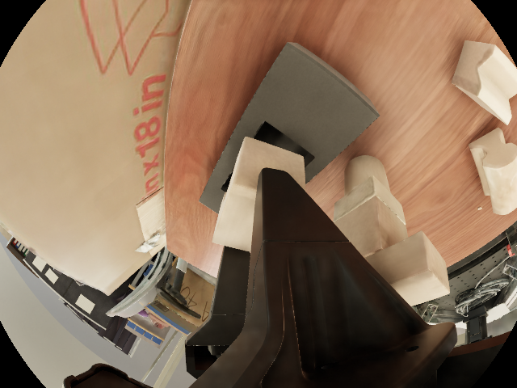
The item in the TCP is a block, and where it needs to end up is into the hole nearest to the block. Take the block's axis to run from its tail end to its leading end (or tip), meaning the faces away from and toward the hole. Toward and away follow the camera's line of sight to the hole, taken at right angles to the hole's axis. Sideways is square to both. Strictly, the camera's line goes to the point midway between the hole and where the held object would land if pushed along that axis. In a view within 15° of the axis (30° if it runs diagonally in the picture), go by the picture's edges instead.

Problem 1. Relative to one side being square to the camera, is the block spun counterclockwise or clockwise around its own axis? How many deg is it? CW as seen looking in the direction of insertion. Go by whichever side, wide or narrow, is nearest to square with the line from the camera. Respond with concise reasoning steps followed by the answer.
Across its leading end, its midline runs from (230, 176) to (279, 191)
Square to the camera, that would run from (229, 180) to (280, 188)
So it's rolled about 12° clockwise
So: clockwise, 12 deg
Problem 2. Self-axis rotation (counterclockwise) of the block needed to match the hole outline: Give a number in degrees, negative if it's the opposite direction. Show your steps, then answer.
Across its leading end, its midline runs from (230, 176) to (279, 191)
Matched to the hole, that would run from (231, 174) to (277, 193)
So it's rolled about 9° counterclockwise
So: -9
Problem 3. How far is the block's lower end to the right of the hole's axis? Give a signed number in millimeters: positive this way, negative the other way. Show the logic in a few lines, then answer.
Leading end at (255, 183), hole at (260, 175)
Gap along the axis ≈ 8.4 mm
Pushed straight in, it lands at (259, 175)
Its miss has a component of 0.4 px left
Scale that way ≈ 1.67 px/mm
Offset = 0.4 / 1.67 = 0.2 mm
So: -0.2
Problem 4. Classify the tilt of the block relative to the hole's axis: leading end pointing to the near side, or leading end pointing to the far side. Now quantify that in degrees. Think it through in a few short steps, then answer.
Leading end at (255, 183)
20 mm back along its center line: (250, 214)
If it were straight, that would be at (242, 209)
The difference has a component of 1.5 px to the far side
At about 1.18 px/mm, that's 1.5 / 1.18 = 1.3 mm
Its tail end leans asin(1.3 / 20) = 4° that way, so its leading end points to the near side
So: near side, 4 deg
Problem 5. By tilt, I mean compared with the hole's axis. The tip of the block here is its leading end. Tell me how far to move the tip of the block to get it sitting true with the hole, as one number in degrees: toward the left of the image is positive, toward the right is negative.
-15°
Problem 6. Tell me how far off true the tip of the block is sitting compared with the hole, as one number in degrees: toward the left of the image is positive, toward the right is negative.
15°
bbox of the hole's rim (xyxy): [220, 120, 315, 213]
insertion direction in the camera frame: [0.32, -0.66, 0.68]
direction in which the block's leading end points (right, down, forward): [0.11, -0.79, 0.60]
